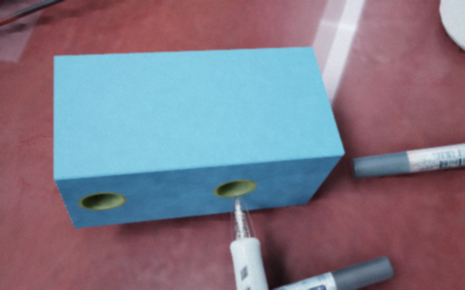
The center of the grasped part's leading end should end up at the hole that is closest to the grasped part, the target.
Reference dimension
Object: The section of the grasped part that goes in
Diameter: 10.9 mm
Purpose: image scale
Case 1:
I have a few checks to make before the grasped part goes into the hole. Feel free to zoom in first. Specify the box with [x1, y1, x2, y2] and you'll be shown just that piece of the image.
[190, 160, 320, 290]
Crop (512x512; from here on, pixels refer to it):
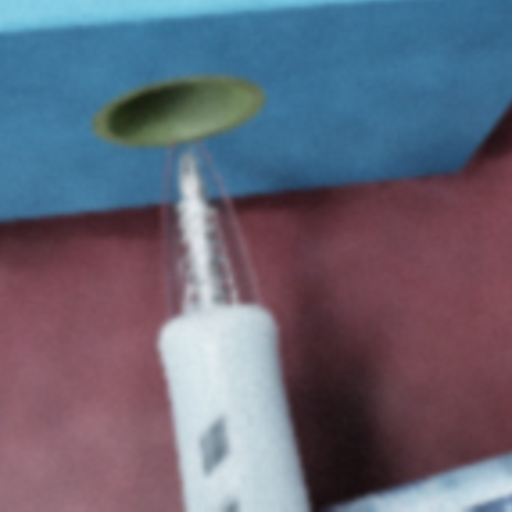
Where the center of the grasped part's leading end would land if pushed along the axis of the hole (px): (182, 130)

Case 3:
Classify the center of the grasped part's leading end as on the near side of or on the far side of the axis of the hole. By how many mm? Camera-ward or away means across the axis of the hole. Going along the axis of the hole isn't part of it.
Far side, 5 mm
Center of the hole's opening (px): (179, 112)
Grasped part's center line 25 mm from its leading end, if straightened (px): (231, 402)
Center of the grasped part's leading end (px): (184, 142)
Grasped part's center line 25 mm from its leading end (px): (230, 405)
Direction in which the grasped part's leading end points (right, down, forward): [-0.16, -0.89, 0.42]
